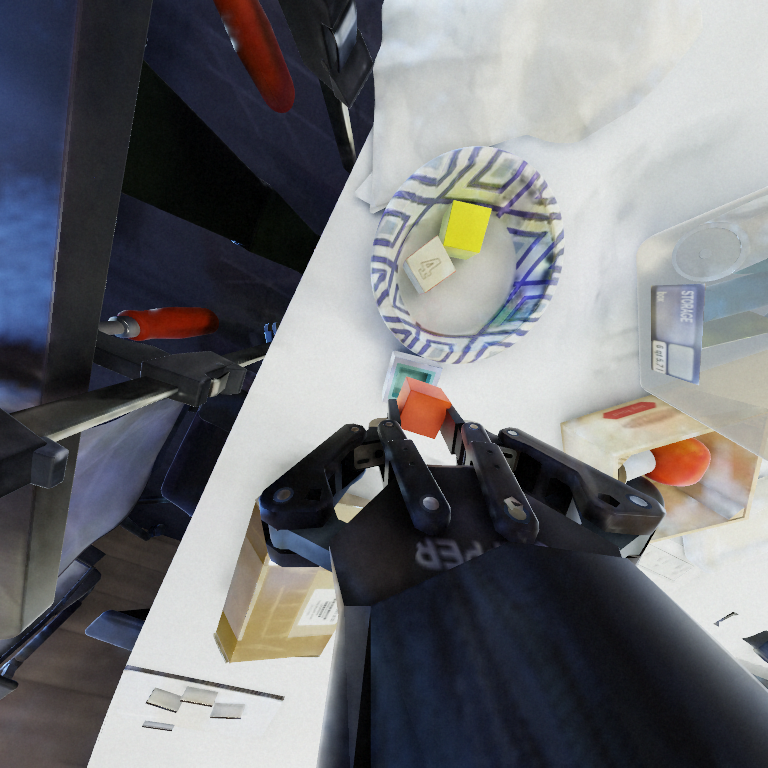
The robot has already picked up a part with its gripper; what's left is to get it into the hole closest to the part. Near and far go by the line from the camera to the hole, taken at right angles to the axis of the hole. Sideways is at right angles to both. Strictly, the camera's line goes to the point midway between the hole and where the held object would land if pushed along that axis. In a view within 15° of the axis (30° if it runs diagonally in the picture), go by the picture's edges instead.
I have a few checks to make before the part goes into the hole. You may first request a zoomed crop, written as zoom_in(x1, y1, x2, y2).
zoom_in(350, 360, 450, 460)
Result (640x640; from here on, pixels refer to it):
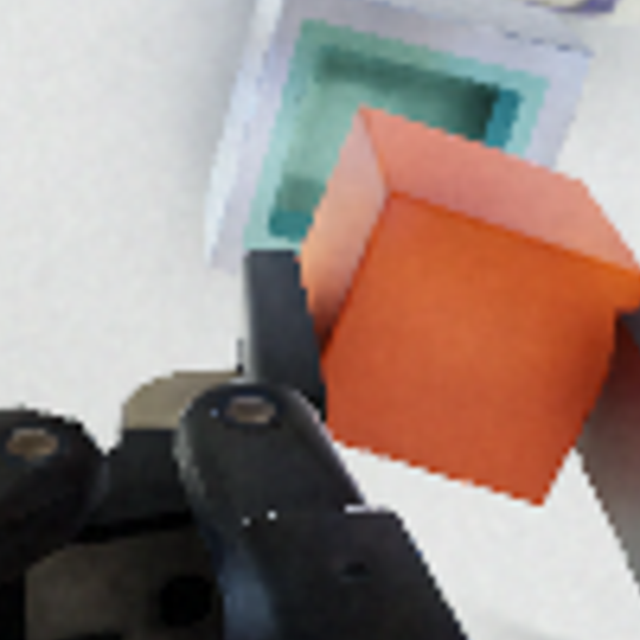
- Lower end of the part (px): (428, 245)
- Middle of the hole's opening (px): (392, 164)
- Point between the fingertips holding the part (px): (432, 327)
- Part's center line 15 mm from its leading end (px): (447, 295)
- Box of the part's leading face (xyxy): [276, 102, 585, 379]
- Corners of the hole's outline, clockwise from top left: (318, 42), (523, 92), (461, 279), (264, 234)
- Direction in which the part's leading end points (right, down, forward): [-0.01, -0.32, 0.95]
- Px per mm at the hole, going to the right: 6.9
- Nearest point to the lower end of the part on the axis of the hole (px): (424, 247)
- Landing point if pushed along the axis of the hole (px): (395, 162)
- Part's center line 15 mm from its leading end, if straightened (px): (447, 294)
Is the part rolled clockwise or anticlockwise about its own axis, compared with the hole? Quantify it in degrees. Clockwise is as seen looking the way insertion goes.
5.3° clockwise
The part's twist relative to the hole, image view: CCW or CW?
CW
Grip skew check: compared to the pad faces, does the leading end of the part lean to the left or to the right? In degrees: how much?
0.1° left
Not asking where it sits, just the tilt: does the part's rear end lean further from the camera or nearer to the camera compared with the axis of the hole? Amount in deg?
0.3° further
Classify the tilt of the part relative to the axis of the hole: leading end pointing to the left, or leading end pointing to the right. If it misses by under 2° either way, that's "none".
none
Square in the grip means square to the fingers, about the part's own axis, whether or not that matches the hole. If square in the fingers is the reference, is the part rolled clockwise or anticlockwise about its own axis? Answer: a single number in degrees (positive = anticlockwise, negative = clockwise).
-17.5
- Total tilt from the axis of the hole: 0.3°
